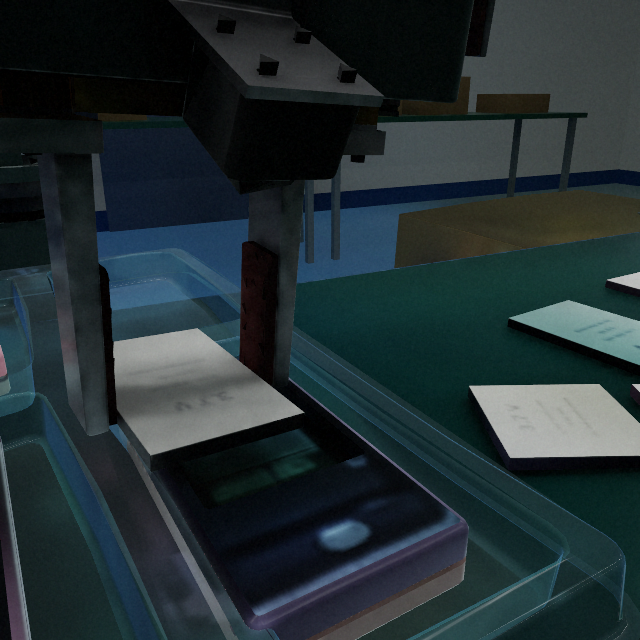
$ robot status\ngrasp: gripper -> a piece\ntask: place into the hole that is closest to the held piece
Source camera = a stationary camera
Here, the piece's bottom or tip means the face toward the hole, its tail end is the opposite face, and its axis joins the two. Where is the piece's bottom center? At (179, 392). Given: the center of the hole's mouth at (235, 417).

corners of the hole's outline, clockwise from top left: (126, 387), (253, 357), (368, 453), (205, 512)
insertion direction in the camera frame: [0.00, 0.94, 0.35]

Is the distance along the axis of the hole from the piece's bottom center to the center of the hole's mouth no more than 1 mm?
no
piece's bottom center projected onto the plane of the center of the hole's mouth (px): (181, 410)

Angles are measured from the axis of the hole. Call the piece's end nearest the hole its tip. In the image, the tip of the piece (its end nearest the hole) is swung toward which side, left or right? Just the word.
left

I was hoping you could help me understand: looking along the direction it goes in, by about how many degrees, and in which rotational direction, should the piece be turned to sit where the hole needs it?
4° clockwise

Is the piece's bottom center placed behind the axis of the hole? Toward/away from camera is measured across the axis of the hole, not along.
yes

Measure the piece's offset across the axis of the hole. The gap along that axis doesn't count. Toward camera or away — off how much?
7 mm away from the camera.
